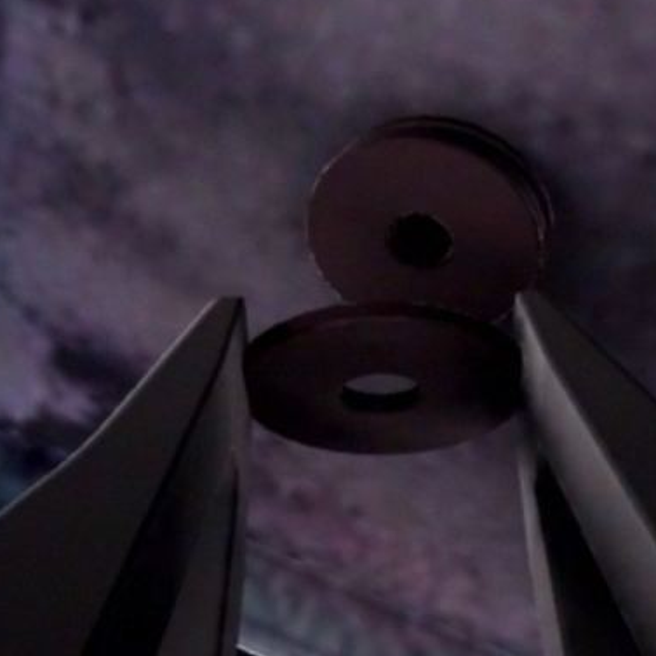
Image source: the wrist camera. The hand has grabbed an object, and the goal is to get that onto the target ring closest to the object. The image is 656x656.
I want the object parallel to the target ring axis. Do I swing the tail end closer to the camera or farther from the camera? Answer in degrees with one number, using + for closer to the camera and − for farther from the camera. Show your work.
If it were straight, the object would be seen about 44° from end-on
It's seen about 63° from end-on
Its tail end leans 63 - 44 = 19° farther from the camera, so its leading end points closer to the camera
So: 19

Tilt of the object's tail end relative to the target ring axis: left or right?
Right

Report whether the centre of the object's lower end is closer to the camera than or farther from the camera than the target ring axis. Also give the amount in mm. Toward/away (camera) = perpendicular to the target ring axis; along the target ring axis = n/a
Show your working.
Leading end at [380, 374], target ring at [419, 242]
Gap along the axis ≈ 26.2 mm
Pushed straight on, it lands at [421, 226]
Its miss has a component of 15.9 px closer to the camera
Scale that way ≈ 6.63 px/mm
Offset = 15.9 / 6.63 = 2.4 mm
So: Closer, 2.4 mm

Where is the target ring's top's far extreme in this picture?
[395, 331]

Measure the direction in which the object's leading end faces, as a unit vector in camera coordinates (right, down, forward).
[0.01, -0.72, 0.69]
